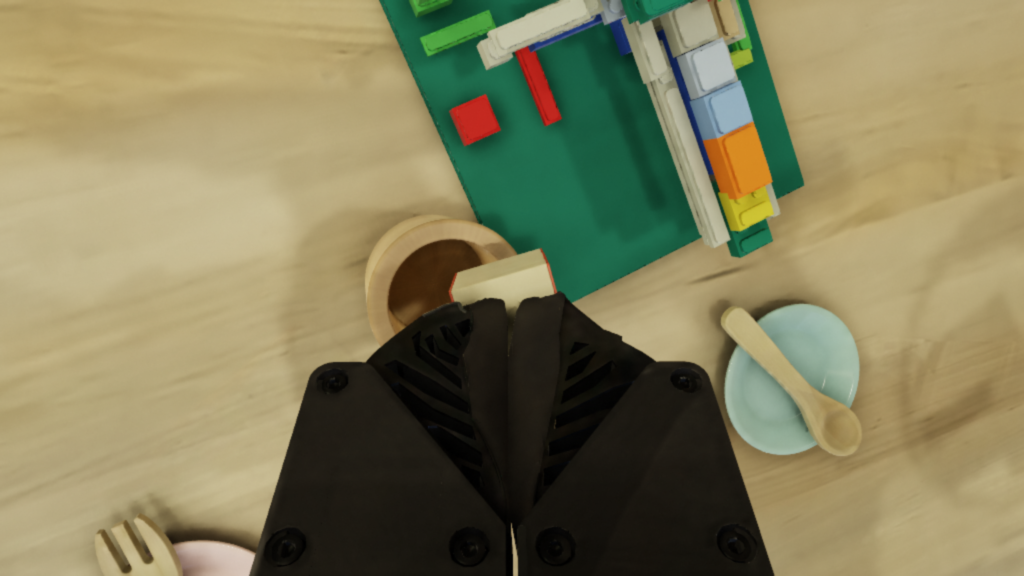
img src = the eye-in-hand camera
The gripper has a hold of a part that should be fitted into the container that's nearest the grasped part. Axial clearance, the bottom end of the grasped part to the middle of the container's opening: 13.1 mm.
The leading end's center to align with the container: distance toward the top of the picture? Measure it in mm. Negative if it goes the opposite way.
-1.9
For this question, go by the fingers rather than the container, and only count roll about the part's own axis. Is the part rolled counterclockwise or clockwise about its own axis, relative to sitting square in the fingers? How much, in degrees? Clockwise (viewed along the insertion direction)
Counterclockwise, 16.3°
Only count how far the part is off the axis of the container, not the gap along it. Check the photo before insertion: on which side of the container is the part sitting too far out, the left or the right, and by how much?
The right, 18.0 mm
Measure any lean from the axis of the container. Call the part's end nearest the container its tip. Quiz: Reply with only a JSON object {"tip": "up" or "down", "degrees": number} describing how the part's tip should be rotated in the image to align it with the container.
{"tip": "down", "degrees": 3.9}
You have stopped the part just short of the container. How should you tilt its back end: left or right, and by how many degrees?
Right, 12.8°
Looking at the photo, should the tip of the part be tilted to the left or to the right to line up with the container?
To the left.
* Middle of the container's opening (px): (452, 302)
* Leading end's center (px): (510, 300)
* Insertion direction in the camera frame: [-0.24, -0.14, 0.96]
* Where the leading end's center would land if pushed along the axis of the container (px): (501, 294)
